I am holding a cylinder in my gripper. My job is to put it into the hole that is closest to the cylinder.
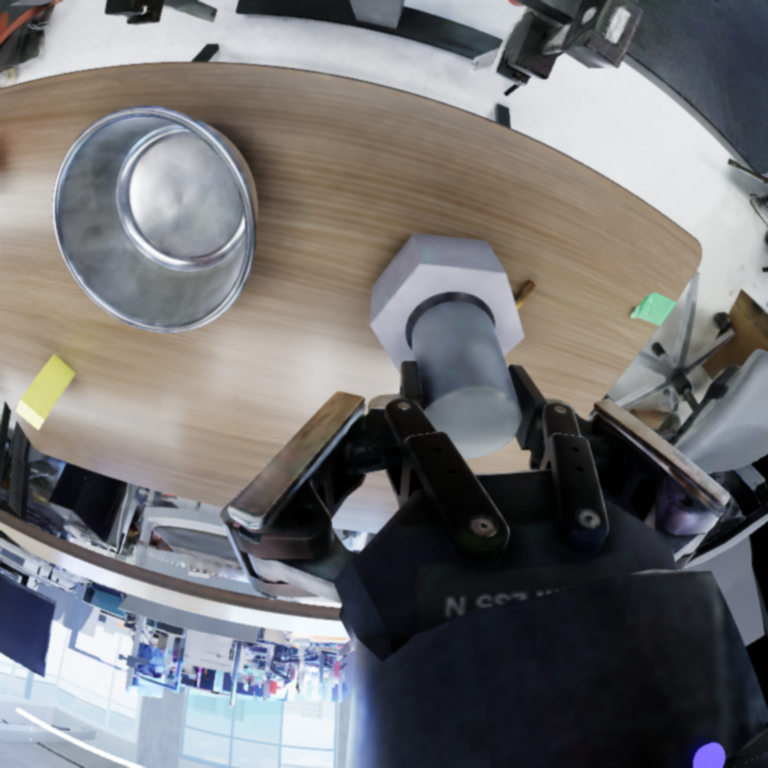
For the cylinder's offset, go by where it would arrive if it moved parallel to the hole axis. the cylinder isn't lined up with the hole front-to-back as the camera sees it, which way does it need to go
forward, toward the camera
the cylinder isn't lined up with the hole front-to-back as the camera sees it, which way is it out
back, away from the camera
